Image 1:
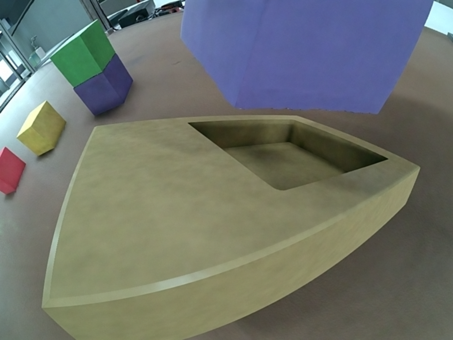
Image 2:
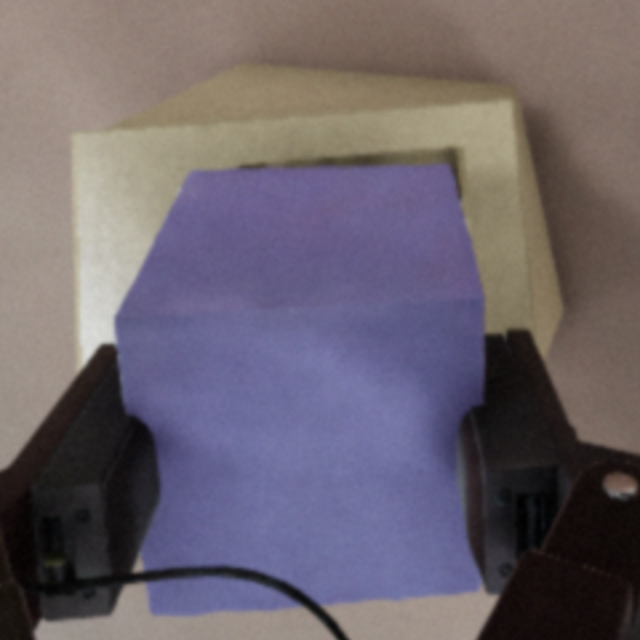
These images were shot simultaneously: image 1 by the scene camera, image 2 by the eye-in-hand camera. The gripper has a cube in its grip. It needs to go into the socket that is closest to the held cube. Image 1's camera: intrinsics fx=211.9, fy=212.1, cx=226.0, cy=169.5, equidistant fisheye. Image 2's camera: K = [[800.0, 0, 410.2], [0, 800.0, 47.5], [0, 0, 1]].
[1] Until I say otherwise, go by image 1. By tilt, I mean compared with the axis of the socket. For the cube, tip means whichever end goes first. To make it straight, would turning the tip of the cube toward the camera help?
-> Yes
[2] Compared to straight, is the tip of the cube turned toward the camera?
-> No
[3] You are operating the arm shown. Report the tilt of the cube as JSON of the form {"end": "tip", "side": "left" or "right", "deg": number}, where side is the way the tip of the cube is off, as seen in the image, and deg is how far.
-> {"end": "tip", "side": "left", "deg": 13}
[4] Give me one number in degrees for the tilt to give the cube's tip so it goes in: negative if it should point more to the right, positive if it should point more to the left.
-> -13°
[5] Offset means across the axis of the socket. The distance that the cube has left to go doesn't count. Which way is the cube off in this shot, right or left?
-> It's off to the left.
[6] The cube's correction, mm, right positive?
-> 7.8 mm
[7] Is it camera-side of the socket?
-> Yes.
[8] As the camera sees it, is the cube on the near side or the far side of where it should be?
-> the near side
